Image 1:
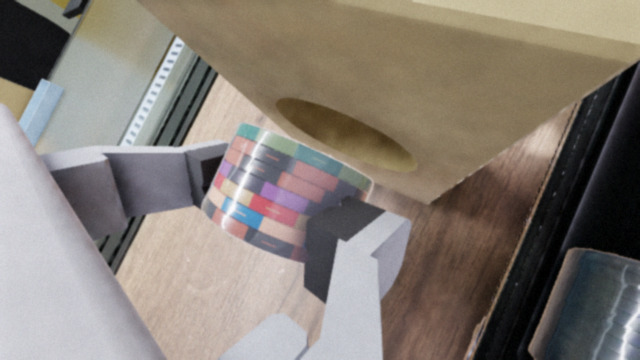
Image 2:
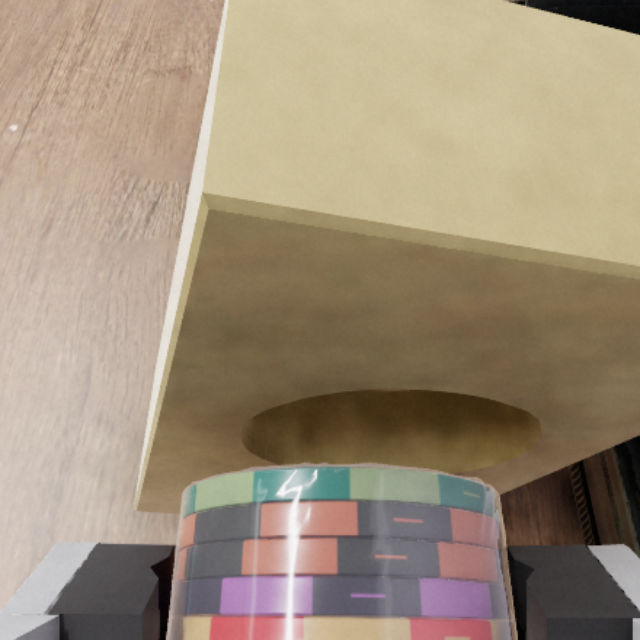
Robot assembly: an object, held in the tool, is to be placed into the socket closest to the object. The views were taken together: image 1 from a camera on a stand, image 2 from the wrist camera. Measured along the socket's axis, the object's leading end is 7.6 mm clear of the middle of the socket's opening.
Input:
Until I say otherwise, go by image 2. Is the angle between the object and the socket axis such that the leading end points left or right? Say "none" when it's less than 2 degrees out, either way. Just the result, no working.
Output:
none
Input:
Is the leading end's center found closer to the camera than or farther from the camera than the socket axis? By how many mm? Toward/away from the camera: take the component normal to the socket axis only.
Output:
4 mm closer
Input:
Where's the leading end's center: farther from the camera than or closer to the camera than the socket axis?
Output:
Closer
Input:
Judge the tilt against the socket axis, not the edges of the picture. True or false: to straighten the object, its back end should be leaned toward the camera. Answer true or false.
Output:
true
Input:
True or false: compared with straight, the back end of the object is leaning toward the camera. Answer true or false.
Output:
false
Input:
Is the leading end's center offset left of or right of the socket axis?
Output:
Left
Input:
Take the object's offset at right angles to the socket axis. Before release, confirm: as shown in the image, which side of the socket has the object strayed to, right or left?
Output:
Left
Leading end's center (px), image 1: (308, 152)
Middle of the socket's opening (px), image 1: (344, 139)
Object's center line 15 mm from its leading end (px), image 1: (287, 200)
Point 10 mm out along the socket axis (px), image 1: (329, 171)
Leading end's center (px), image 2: (339, 492)
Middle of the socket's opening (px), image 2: (388, 442)
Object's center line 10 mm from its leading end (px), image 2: (340, 578)
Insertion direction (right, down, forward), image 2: [0.02, -0.82, 0.57]
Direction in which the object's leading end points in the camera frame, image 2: [0.01, -0.85, 0.53]
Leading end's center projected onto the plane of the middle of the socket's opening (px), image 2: (339, 434)
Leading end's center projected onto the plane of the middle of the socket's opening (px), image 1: (319, 129)
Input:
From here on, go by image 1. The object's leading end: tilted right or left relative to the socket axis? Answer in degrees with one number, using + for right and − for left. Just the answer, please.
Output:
-1.6
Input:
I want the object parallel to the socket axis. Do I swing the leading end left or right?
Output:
Right
